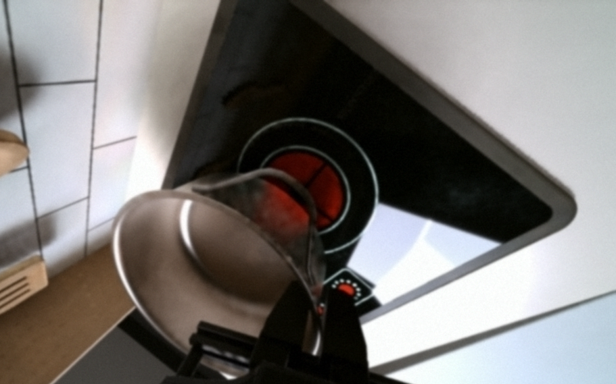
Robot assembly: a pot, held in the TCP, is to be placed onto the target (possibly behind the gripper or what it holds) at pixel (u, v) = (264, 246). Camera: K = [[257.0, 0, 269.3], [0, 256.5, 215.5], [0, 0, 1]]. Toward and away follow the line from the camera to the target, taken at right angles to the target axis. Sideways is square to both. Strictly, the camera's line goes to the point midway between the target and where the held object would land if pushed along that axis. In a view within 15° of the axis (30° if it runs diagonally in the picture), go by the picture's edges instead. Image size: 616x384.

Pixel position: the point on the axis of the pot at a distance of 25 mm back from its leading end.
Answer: x=229, y=268

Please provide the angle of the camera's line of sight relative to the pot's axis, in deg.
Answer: 44°

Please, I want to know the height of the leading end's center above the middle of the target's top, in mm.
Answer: 21.0 mm

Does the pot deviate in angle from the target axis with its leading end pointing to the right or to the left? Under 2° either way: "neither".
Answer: neither

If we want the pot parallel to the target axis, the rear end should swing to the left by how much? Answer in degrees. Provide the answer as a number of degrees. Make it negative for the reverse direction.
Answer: +1

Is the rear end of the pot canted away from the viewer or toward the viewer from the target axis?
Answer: toward

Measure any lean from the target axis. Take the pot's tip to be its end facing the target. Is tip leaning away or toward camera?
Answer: away

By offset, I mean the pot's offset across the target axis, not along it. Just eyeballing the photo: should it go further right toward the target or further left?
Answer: It should go further right.

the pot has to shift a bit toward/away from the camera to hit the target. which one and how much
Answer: away, 11.2 mm

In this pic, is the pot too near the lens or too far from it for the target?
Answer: Too near

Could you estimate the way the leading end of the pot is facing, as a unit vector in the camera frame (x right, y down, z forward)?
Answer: [0.37, -0.45, 0.81]

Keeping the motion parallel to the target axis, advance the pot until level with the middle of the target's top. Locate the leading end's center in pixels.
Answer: x=260, y=230

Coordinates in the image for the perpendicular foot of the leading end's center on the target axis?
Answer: x=251, y=263

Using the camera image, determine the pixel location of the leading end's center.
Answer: x=247, y=246

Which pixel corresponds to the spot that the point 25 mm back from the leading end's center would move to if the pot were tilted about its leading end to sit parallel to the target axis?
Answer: x=227, y=269
